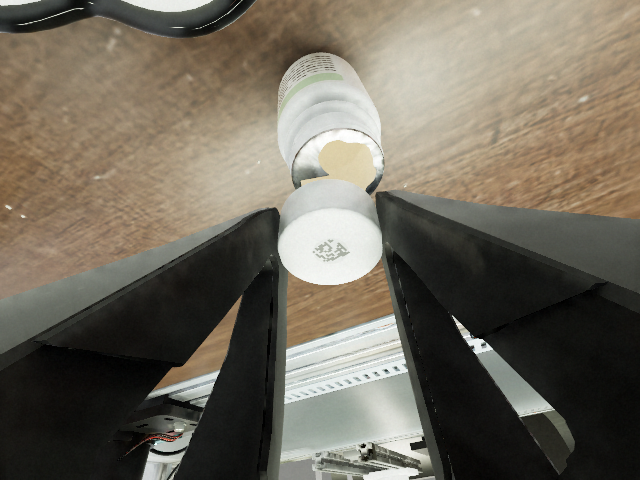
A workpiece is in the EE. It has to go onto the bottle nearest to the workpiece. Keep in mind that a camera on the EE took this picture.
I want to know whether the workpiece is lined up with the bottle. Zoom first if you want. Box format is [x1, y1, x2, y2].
[270, 80, 480, 290]
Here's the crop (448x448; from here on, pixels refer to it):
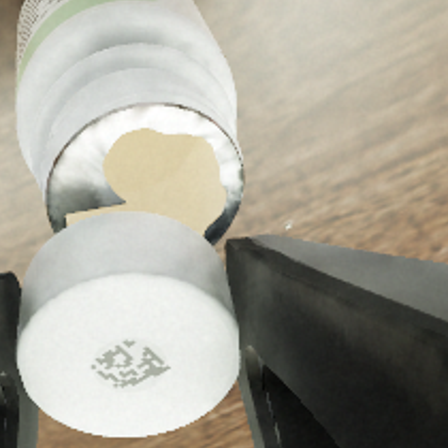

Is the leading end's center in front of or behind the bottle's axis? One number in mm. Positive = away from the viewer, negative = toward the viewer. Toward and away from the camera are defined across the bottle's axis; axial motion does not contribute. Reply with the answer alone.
12.2

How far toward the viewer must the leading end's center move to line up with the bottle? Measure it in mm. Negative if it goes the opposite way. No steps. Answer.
12.2

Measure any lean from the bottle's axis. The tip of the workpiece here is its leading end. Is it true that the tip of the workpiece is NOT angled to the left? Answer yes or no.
yes

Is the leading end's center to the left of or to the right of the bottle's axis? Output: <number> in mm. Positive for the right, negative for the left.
-4.7

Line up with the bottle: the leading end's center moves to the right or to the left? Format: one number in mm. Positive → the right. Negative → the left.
4.7

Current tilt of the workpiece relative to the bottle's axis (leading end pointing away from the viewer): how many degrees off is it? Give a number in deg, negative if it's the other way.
5

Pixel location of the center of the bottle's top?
(145, 201)

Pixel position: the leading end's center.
(125, 300)

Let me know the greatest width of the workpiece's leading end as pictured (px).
207

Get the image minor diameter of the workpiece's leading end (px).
163

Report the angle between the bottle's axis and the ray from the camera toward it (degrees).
35

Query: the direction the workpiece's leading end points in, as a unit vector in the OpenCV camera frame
[-0.02, -0.66, 0.75]

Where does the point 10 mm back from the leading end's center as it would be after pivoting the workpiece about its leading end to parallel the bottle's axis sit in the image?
(135, 360)

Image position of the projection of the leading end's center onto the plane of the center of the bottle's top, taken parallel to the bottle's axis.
(123, 288)

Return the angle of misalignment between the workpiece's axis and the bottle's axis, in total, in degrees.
6

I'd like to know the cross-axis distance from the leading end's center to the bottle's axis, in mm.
13.1
